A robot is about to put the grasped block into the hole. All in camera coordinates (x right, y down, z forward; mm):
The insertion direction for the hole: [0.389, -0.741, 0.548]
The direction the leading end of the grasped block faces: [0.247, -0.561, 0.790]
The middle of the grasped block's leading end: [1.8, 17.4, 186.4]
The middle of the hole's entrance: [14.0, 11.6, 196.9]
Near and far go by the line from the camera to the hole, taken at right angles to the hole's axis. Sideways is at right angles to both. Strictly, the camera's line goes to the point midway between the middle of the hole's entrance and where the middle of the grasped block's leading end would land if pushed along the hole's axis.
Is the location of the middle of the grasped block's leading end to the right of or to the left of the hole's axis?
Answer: left
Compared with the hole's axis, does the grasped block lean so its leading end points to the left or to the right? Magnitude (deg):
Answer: left, 4 degrees
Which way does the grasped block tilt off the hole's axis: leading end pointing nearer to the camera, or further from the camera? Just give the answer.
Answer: further
